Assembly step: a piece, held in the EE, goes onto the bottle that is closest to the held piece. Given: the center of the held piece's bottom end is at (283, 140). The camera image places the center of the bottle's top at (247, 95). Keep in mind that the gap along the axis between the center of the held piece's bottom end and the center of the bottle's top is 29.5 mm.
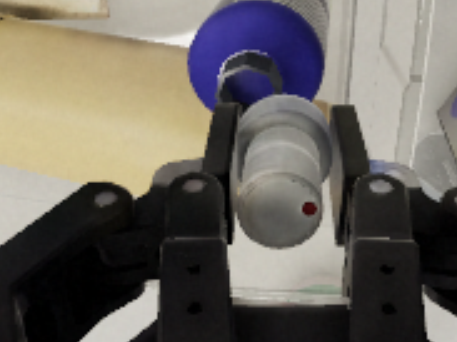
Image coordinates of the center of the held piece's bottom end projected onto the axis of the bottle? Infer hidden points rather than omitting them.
(238, 140)
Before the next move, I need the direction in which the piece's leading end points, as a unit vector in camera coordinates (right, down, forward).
[0.04, -0.16, 0.99]
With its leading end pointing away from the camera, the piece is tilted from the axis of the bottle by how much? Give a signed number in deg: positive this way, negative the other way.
13
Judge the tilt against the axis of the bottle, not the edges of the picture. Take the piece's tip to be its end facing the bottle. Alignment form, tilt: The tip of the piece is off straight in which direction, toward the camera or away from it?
The tip is off straight by 13° away from the camera.
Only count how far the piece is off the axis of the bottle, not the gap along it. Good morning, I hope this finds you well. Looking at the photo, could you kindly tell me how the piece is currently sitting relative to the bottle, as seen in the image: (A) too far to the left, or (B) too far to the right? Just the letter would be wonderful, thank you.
B
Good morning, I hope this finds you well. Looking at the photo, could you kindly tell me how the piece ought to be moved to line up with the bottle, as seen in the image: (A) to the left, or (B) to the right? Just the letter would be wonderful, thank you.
A
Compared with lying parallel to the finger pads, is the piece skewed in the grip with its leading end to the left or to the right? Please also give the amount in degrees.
0 deg
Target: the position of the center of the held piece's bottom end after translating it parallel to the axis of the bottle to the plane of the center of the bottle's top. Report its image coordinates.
(287, 94)
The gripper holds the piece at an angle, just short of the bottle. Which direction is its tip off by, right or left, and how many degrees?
Left, 2 degrees
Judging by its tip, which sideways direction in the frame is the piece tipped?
Left
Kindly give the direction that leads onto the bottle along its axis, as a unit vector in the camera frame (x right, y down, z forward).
[0.09, -0.36, 0.93]
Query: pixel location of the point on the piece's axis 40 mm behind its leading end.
(286, 197)
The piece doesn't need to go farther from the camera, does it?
Yes, it does.
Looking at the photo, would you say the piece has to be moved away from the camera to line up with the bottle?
Yes
